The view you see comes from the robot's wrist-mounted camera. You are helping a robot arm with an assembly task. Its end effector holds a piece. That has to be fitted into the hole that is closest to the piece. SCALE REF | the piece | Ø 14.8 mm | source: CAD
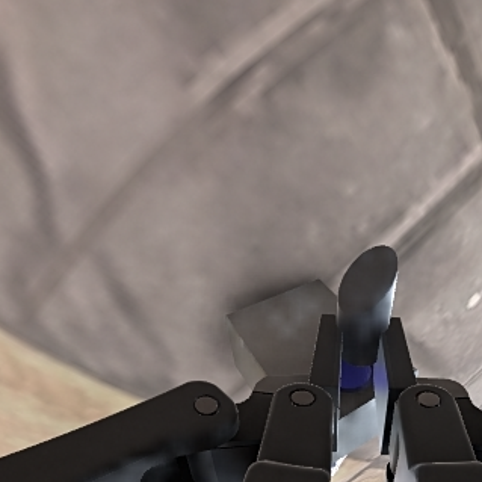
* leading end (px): (359, 351)
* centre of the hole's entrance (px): (347, 369)
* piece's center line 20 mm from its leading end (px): (364, 304)
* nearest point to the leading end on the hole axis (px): (349, 346)
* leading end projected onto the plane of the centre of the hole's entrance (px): (356, 374)

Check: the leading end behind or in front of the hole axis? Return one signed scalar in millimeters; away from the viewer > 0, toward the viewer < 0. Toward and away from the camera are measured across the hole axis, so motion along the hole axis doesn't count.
-2

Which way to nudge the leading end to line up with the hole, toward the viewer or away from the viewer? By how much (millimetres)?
away, 2 mm

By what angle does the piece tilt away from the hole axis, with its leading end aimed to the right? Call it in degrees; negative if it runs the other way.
0

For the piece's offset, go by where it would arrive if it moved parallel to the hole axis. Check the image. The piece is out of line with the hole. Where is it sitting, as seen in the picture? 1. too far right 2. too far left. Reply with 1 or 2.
1

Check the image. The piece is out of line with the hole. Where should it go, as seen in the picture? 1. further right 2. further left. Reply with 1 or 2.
2
